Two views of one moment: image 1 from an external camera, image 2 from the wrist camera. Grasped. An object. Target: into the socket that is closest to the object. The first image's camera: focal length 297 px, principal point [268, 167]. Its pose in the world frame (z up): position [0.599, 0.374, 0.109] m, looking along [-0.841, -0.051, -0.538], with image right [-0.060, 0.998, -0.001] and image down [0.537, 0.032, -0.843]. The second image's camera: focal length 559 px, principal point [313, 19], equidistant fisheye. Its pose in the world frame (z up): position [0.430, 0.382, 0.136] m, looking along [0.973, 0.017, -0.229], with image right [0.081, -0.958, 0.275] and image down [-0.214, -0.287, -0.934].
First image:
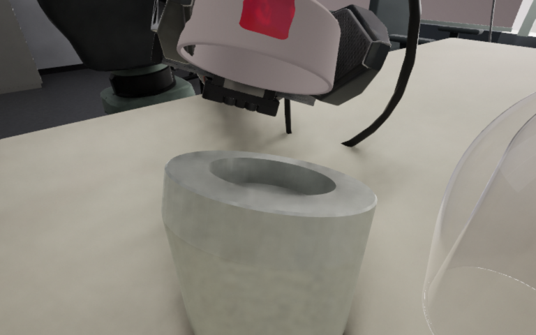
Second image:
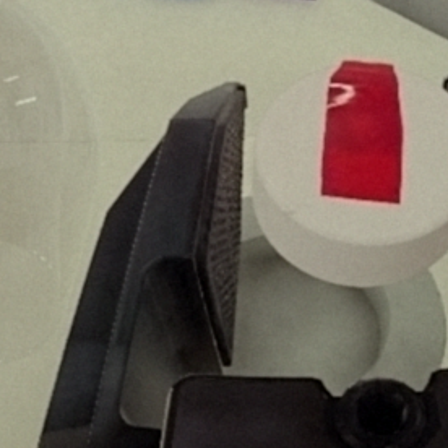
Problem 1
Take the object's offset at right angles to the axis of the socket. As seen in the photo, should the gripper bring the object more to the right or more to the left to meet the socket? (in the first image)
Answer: It should bring it more to the right.
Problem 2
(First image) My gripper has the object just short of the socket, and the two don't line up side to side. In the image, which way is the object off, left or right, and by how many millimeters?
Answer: Left, 9 mm
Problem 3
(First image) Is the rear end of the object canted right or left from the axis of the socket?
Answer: right
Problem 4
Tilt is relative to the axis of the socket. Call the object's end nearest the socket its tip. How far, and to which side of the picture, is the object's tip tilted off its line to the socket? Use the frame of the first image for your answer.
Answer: 4° to the left
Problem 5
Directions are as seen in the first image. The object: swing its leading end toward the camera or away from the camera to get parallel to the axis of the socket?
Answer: away
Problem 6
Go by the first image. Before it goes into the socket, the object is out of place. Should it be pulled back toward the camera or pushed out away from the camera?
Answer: Pushed out
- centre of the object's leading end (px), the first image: [255, 74]
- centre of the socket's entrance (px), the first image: [272, 173]
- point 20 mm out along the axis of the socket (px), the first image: [282, 111]
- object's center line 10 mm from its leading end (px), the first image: [264, 35]
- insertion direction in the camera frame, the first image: [-0.15, 0.96, 0.23]
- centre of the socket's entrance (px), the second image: [292, 310]
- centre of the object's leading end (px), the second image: [362, 187]
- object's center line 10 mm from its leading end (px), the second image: [367, 155]
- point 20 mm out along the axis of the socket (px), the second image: [301, 260]
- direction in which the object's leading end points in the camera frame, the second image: [-0.01, 0.76, 0.64]
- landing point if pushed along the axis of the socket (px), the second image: [340, 268]
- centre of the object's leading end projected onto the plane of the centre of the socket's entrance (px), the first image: [241, 179]
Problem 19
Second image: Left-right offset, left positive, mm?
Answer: -8 mm
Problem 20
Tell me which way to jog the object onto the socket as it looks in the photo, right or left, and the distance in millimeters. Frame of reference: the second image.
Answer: Left, 8 millimeters
